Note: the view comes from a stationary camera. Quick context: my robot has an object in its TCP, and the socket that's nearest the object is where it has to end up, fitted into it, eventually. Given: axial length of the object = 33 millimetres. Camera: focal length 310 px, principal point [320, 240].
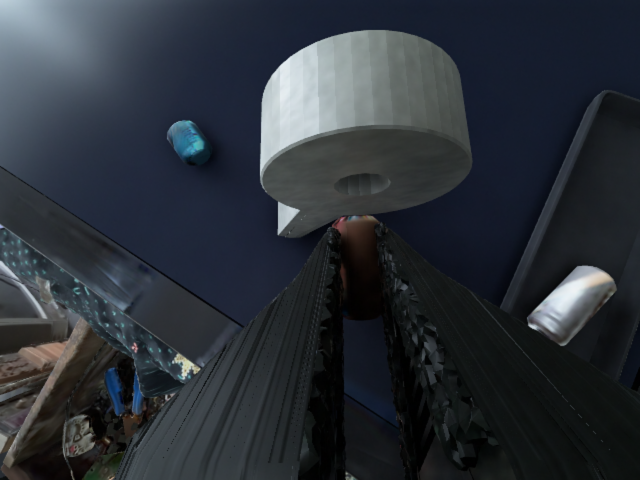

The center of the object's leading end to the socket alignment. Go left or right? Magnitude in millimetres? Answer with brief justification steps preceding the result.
Leading end at [355, 217], socket at [362, 185]
Gap along the axis ≈ 7.5 mm
Pushed straight in, it lands at [354, 196]
Its miss has a component of 8.0 px left
Scale that way ≈ 3.1 px/mm
Offset = 8.0 / 3.1 = 2.6 mm
=> Right, 2.6 mm

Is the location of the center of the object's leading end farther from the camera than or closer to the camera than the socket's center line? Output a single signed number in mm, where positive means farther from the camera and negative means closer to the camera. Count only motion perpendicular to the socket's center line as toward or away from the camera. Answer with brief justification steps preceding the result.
Leading end at [355, 217], socket at [362, 185]
Gap along the axis ≈ 7.5 mm
Pushed straight in, it lands at [354, 196]
Its miss has a component of 10.2 px farther from the camera
Scale that way ≈ 1.15 px/mm
Offset = 10.2 / 1.15 = 8.9 mm
=> 8.9

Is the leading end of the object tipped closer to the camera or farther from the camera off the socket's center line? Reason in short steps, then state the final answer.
If it were straight, the object would be seen about 73° from end-on
It's seen about 84° from end-on
Its back end leans 84 - 73 = 11° farther from the camera, so its leading end points closer to the camera
=> Closer

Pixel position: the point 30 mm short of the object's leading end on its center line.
[360, 307]

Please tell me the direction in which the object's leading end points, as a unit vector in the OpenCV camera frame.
[-0.05, -1.00, 0.04]

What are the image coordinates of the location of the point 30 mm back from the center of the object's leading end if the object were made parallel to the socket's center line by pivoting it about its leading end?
[360, 309]

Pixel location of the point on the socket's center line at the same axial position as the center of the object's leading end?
[363, 208]
